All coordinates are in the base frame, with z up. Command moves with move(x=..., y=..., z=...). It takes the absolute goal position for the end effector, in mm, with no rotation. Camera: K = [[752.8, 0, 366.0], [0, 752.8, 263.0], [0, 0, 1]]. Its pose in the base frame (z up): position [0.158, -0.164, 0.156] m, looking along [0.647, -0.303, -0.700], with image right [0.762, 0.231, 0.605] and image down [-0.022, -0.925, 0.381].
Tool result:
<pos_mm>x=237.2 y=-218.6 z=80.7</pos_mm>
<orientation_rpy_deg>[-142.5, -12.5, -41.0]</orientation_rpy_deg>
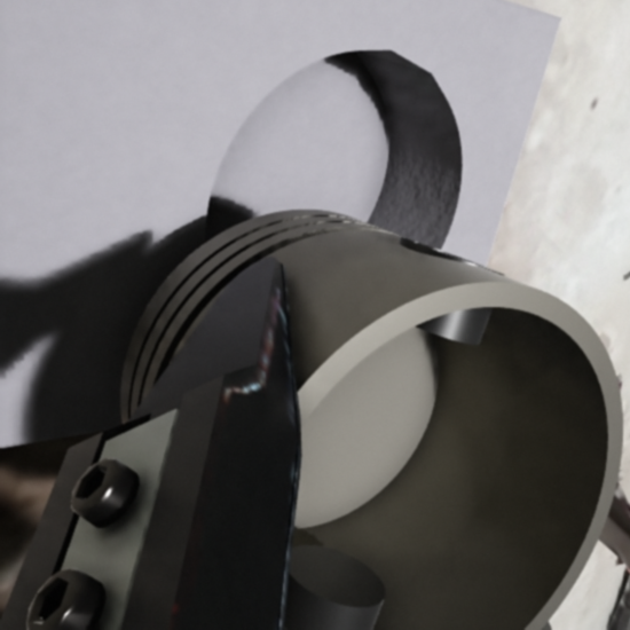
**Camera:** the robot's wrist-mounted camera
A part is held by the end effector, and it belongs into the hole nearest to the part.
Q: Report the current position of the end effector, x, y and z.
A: x=237.2 y=-218.6 z=80.7
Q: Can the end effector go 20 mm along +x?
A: move(x=257.2, y=-218.6, z=80.7)
